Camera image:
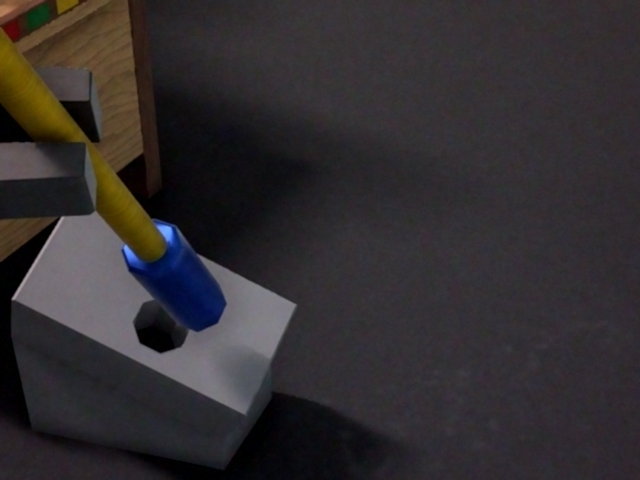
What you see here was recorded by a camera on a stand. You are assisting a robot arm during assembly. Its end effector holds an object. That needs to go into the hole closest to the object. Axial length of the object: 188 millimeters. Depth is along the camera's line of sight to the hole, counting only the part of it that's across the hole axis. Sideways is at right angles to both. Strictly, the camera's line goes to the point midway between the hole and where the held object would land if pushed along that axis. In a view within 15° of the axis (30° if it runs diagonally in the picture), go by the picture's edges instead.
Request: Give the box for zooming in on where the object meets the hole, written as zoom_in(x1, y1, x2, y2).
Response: zoom_in(110, 160, 400, 450)
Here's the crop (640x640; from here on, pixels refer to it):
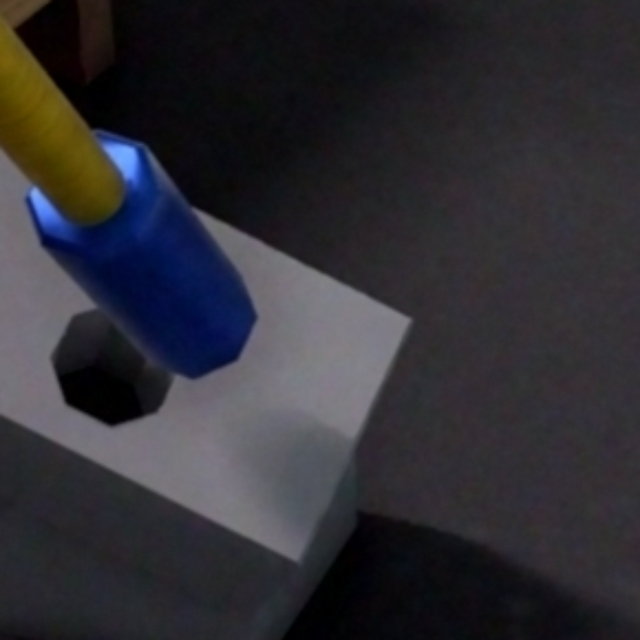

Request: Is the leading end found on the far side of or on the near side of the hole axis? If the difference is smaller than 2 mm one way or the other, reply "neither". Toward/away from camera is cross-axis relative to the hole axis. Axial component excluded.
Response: Far side

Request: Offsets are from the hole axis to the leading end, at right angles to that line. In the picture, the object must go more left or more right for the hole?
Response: More left

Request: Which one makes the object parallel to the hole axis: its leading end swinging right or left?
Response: Left

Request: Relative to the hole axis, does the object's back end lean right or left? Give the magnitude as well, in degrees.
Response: Left, 24 degrees

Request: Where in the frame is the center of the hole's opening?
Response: (115, 363)

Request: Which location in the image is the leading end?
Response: (200, 323)

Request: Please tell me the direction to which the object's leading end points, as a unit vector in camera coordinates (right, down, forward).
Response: [0.18, 0.39, 0.90]

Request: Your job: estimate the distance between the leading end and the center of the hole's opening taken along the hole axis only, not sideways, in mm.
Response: 15.8 mm
